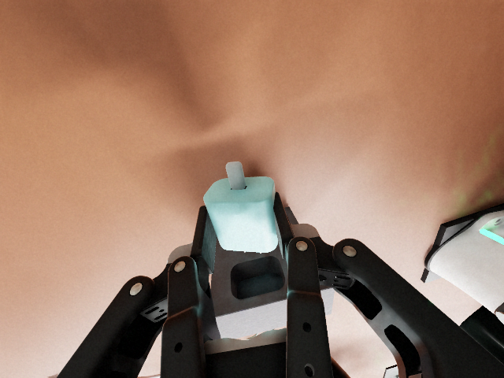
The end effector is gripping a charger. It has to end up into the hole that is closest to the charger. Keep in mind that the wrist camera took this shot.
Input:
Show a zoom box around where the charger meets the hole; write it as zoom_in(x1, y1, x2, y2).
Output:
zoom_in(130, 140, 360, 370)
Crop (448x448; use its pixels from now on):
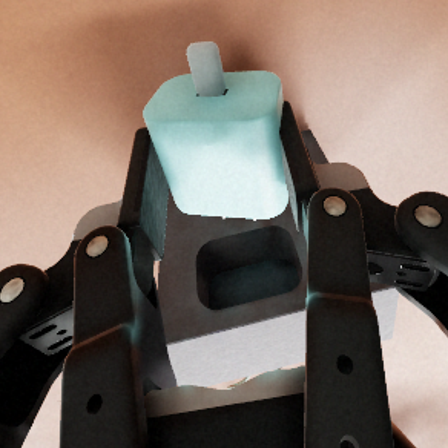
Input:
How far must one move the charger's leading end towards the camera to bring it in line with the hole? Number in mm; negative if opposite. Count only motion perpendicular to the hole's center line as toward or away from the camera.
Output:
0.7
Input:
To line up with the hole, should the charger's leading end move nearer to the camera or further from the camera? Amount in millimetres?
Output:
nearer, 0.7 mm
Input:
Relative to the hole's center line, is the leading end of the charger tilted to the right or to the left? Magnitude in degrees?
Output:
left, 1°
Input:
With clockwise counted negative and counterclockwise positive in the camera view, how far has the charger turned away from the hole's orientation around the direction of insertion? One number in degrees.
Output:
-21°
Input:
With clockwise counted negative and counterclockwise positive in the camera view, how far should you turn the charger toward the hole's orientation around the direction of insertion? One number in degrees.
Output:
+21°
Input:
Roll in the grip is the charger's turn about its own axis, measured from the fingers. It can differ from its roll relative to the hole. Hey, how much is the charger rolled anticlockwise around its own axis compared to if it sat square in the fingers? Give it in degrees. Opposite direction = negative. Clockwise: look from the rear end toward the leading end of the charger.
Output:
-16
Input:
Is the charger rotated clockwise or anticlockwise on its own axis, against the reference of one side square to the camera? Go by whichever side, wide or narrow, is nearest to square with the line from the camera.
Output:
clockwise
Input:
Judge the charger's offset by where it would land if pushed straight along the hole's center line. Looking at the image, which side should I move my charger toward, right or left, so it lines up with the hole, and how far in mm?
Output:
Left, 2.6 mm
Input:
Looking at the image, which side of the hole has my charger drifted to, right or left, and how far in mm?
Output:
Right, 2.6 mm
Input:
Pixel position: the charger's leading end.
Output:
(240, 213)
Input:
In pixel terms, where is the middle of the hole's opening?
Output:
(246, 263)
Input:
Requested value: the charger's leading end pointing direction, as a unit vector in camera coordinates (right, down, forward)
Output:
[0.16, 0.85, 0.51]
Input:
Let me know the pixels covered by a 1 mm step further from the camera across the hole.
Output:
2.1
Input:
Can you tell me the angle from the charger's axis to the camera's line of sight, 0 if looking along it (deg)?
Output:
40°
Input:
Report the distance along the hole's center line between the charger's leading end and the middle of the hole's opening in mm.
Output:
32.3 mm
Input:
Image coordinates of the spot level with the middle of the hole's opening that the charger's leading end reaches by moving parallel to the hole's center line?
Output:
(252, 260)
